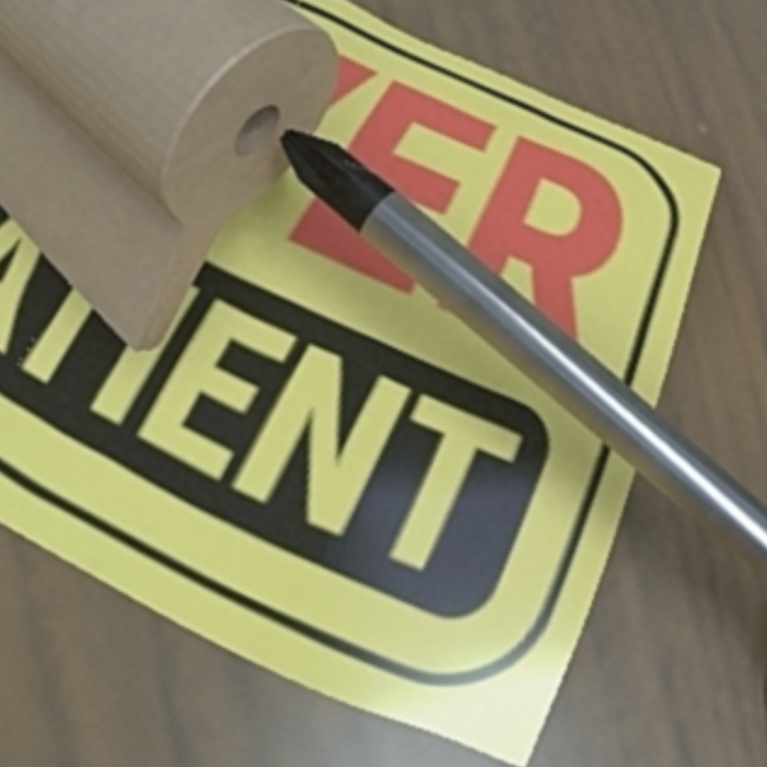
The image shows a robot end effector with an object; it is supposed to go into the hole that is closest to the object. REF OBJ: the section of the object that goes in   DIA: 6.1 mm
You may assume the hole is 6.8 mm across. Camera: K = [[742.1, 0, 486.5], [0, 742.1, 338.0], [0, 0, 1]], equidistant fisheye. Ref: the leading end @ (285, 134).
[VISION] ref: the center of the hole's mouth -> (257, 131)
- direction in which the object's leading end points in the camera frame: [-0.76, -0.65, 0.03]

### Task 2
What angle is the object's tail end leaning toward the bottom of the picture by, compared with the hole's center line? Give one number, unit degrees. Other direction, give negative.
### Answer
+1

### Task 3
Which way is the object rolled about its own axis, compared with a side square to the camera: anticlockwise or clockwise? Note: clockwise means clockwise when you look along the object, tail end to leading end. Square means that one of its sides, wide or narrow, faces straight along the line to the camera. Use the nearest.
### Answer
anticlockwise
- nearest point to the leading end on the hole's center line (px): (272, 143)
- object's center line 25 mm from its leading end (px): (460, 281)

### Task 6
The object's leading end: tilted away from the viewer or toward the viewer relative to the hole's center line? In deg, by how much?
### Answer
3° toward
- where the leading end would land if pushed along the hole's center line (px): (269, 121)
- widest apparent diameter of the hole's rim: 62 px
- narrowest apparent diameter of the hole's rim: 29 px
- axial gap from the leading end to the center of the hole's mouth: 2.5 mm
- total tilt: 3°
